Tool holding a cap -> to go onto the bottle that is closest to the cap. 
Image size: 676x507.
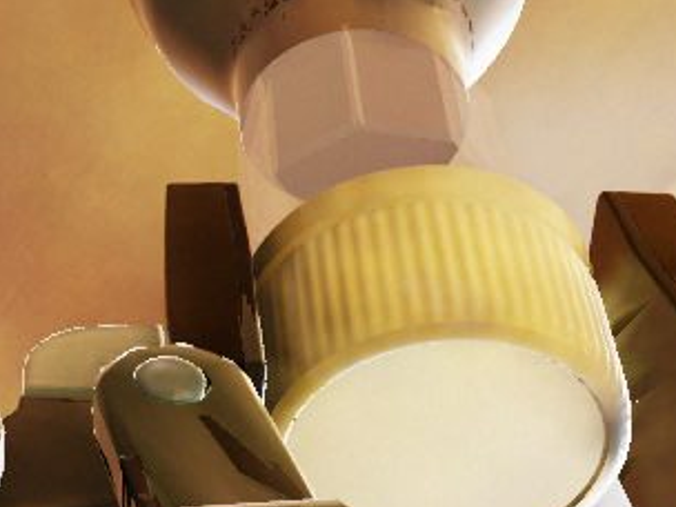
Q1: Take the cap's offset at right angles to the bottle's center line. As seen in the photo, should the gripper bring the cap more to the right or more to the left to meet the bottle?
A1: It should bring it more to the left.

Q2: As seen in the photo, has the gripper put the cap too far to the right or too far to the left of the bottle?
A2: It has put it too far to the right.

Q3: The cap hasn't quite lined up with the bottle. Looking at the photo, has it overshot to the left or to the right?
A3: It has overshot to the right.

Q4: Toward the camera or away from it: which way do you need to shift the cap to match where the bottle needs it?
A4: Away
